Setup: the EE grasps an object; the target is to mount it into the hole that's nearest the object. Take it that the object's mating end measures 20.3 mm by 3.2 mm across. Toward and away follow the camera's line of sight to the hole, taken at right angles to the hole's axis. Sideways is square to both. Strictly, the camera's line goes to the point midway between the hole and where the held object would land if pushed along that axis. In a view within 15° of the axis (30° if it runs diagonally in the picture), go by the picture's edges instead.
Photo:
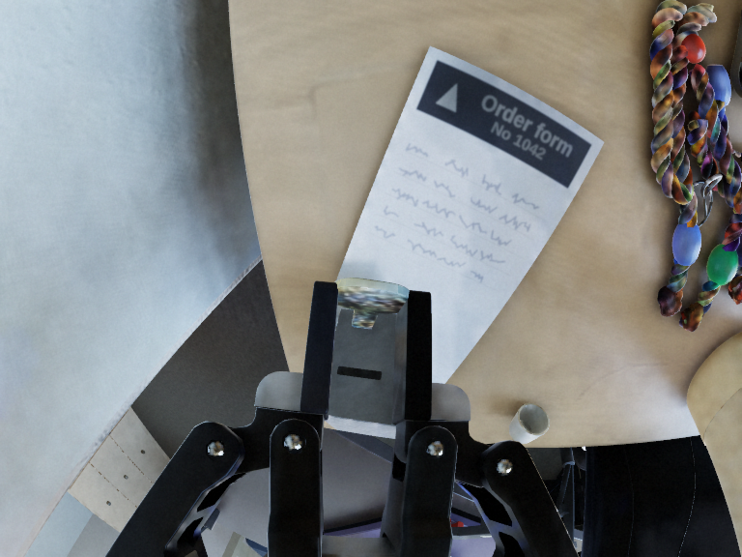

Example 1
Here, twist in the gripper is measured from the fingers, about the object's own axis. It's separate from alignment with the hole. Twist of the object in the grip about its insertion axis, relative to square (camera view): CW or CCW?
CW
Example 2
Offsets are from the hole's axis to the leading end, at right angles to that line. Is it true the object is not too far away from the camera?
No
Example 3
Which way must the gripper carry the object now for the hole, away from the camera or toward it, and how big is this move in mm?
Toward the camera, 9.6 mm.
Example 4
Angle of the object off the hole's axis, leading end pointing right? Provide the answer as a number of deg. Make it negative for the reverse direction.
-6
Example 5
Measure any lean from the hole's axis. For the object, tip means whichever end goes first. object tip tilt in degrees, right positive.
-6
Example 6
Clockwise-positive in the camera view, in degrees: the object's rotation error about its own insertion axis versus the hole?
-3°
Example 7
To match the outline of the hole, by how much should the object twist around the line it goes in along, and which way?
Clockwise, 3°.
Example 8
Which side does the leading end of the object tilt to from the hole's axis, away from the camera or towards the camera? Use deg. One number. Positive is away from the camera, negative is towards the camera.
18
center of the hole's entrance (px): [359, 373]
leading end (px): [362, 324]
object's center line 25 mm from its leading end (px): [366, 310]
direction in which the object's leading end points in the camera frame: [-0.09, 0.33, 0.94]
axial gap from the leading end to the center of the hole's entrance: 27.1 mm
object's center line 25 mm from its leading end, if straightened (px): [352, 293]
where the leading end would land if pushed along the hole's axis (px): [370, 349]
